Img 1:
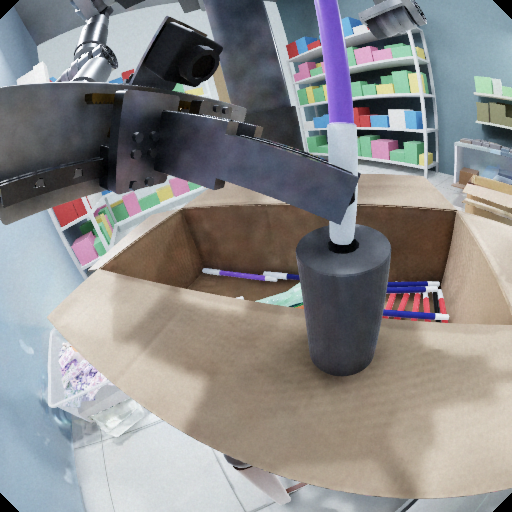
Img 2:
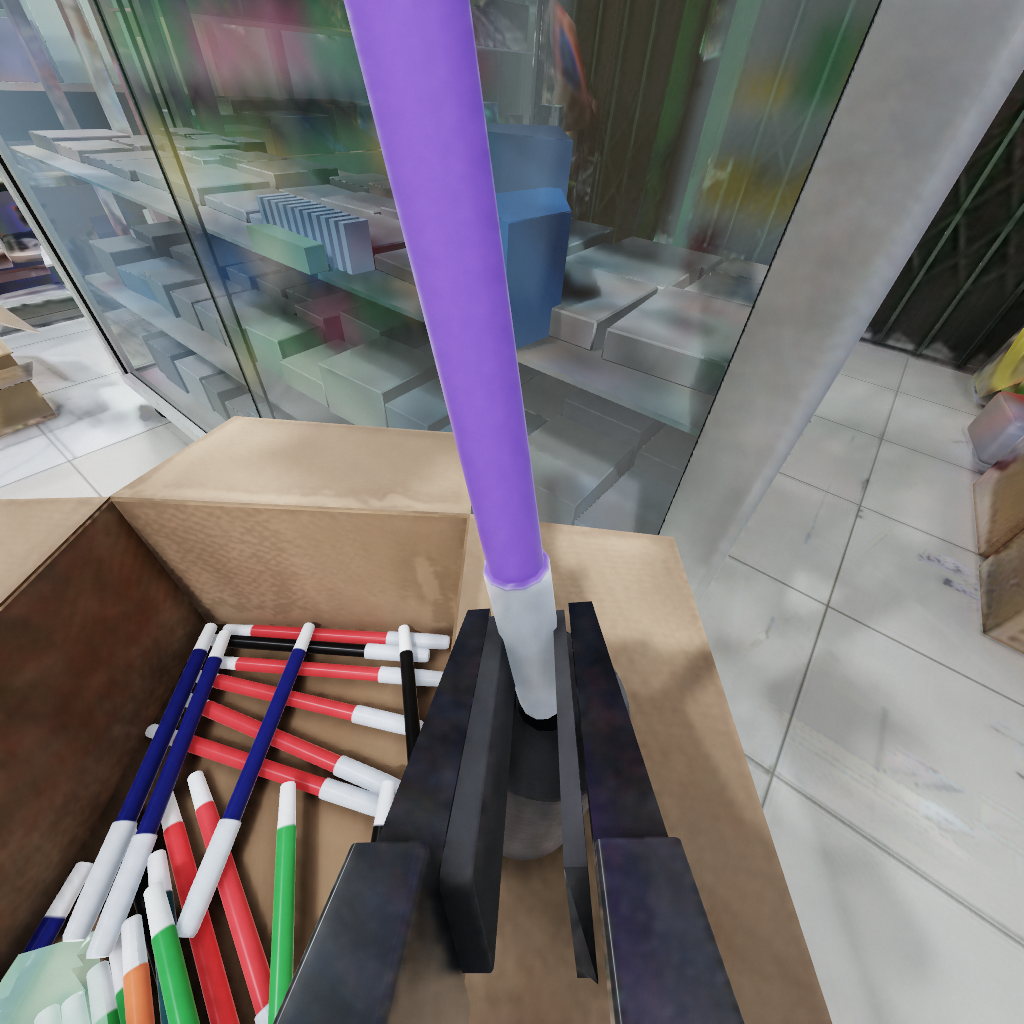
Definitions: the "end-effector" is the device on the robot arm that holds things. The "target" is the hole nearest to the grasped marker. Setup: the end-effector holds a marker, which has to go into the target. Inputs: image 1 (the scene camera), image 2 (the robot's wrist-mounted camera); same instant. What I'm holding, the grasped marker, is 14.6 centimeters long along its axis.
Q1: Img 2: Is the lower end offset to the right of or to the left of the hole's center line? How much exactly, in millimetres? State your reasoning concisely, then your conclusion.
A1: Lower end at (542, 701), hole at (544, 701)
Gap along the axis ≈ 1.1 mm
Pushed straight in, it lands at (541, 704)
Its miss has a component of 1.9 px to the left
Scale that way ≈ 5.04 px/mm
Offset = 1.9 / 5.04 = 0.4 mm
=> Left, 0.4 mm
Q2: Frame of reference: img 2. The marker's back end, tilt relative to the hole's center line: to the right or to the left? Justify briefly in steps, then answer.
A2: Lower end at (542, 701)
50 mm back along its center line: (505, 510)
If it were straight, that would be at (584, 530)
The difference has a component of 82.1 px to the left
At about 8.0 px/mm, that's 82.1 / 8.0 = 10.3 mm
Its back end leans asin(10.3 / 50) = 12° that way, so its lower end points to the right
=> Left
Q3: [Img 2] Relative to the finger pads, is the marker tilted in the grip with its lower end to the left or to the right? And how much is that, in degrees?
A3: 0 degrees
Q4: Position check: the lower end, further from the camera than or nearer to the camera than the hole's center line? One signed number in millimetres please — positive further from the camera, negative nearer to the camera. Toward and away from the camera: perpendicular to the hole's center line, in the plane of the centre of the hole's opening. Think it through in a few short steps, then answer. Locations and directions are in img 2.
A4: Img 2: lower end at (542, 701), hole at (544, 701)
Img 1: lower end at (341, 241), hole at (343, 244)
Let g be the gap along the axis, d the offset away from img 2's camera, and s the offset to the right in img 2
s ≈ -0.4 mm
In img 2 it looks -0.2 mm out along the axis: 0.4 g + 0.92 d = -0.2
In img 1 it looks 1.3 mm out along the axis: 0.86 g - 0.21 d - 0.47 s = 1.3
Solving: g = 1.1 mm, d = -0.7 mm
=> -0.7
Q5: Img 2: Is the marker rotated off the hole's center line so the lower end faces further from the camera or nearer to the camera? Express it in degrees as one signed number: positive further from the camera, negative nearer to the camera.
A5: -1
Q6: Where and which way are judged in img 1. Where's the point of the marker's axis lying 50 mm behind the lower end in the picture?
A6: (339, 96)
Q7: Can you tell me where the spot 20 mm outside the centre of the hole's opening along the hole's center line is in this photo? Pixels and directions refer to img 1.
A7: (339, 190)
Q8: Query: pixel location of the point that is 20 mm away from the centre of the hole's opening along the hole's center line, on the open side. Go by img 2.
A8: (556, 652)
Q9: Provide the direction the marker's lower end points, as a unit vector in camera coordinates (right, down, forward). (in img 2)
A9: [0.14, 0.76, 0.63]
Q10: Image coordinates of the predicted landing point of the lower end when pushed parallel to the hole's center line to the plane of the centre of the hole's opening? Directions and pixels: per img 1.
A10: (341, 243)
